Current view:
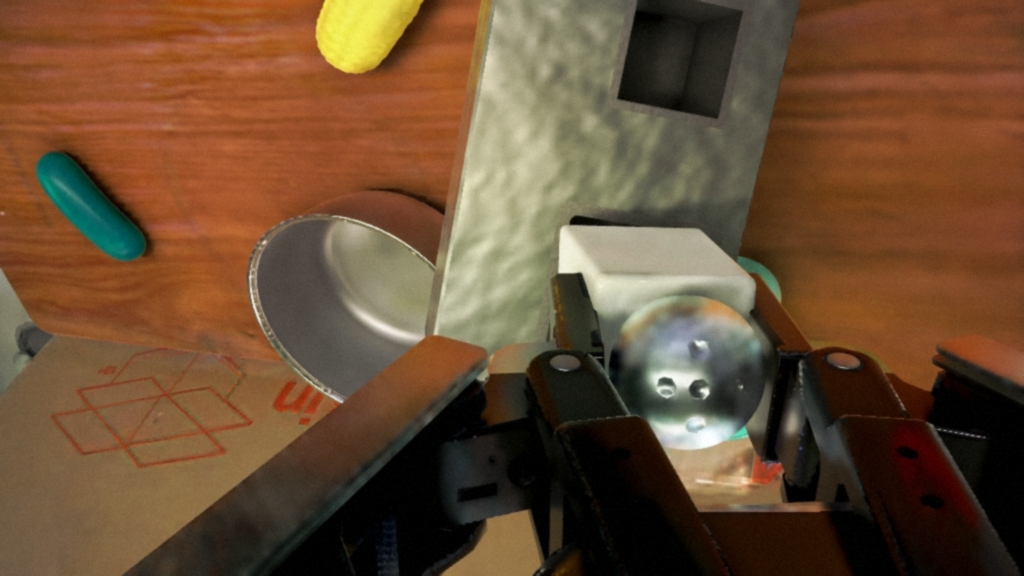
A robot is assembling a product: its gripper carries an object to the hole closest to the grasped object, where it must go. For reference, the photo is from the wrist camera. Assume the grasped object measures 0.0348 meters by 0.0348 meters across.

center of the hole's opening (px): (626, 297)
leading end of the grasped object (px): (627, 296)
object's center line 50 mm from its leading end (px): (665, 345)
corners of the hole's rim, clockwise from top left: (571, 214), (711, 238), (678, 375), (543, 354)
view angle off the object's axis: 13 degrees
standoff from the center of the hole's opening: 15.6 mm
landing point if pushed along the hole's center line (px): (612, 283)
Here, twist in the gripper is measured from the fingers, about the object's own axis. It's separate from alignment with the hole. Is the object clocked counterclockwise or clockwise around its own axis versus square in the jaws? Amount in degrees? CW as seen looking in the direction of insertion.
clockwise, 2 degrees
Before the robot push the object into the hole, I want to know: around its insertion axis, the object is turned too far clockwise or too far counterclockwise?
Too far counterclockwise
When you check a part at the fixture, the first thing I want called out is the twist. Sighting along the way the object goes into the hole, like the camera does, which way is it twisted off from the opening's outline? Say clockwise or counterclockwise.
counterclockwise
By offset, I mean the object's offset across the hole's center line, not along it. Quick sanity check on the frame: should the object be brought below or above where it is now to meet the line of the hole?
Below
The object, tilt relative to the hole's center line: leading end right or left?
right
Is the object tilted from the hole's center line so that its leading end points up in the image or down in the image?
down
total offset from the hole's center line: 5.5 mm
